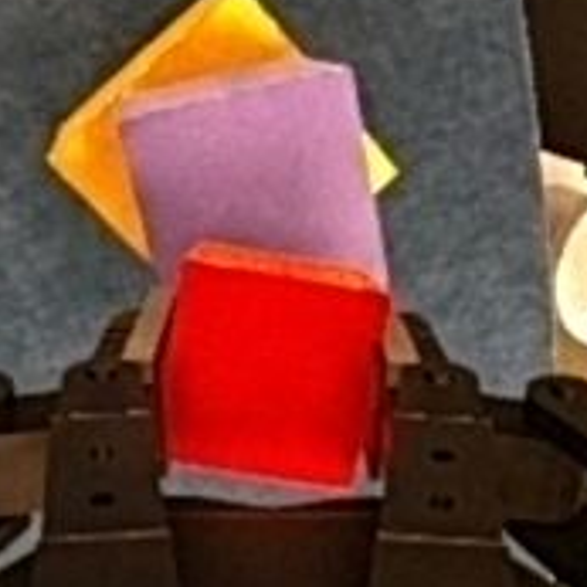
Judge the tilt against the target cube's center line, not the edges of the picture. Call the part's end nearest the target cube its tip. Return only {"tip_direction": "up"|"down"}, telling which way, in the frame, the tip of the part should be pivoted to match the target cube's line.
{"tip_direction": "up"}
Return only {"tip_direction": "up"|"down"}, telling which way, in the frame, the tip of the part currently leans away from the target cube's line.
{"tip_direction": "down"}
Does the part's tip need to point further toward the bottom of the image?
No
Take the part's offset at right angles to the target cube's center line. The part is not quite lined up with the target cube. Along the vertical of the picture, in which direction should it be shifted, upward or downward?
Upward
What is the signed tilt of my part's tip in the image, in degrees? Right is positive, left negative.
11°
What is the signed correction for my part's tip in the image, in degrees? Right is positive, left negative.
-11°
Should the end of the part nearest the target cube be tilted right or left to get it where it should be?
left
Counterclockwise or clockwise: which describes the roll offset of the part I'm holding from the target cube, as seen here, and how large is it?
Clockwise, 22°.
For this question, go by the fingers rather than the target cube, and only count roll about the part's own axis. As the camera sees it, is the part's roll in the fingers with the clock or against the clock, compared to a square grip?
with the clock
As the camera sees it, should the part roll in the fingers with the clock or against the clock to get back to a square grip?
against the clock
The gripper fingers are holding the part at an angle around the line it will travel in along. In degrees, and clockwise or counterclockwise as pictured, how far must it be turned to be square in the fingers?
9 degrees, counterclockwise
